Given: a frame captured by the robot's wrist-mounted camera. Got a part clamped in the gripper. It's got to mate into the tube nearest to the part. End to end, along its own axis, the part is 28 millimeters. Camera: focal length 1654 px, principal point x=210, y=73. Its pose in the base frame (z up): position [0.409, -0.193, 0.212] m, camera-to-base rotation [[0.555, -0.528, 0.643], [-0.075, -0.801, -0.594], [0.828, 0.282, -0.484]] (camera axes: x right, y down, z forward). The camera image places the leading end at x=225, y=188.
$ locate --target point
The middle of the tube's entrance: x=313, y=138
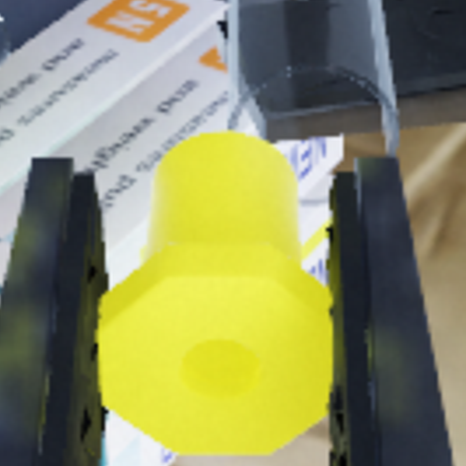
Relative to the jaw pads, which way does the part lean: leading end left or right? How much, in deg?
0 degrees
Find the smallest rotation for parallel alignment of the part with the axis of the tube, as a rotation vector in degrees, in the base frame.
[-1, 0, -1]
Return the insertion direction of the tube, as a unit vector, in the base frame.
[0.83, -0.07, -0.55]
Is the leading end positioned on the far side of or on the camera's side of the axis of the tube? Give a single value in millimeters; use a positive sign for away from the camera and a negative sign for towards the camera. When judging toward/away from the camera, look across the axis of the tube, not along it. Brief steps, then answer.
Leading end at x=225, y=188, tube at x=313, y=138
Gap along the axis ≈ 3.3 mm
Pushed straight in, it lands at x=225, y=170
Its miss has a component of 30.2 px away from the camera
Scale that way ≈ 7.43 px/mm
Offset = 30.2 / 7.43 = 4.1 mm
So: 4.1
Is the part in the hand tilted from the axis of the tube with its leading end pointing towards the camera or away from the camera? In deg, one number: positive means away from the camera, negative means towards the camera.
-1
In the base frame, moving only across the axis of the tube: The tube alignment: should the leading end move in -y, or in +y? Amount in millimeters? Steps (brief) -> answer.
Move right ≈ 9.8 mm, along [0.54, -0.04, 0.84]
Move away from the camera ≈ -4.1 mm, along [-0.08, -1.00, 0.01]
y: 9.8 × -0.04 + -4.1 × -1.0 = 3.7 mm
So: 3.7 mm +y
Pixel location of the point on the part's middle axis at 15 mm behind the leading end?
x=222, y=278
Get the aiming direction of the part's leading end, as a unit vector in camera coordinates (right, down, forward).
[0.02, -0.55, 0.83]
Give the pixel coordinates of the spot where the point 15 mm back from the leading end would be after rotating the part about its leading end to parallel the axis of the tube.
x=223, y=275
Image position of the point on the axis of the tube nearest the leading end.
x=314, y=155
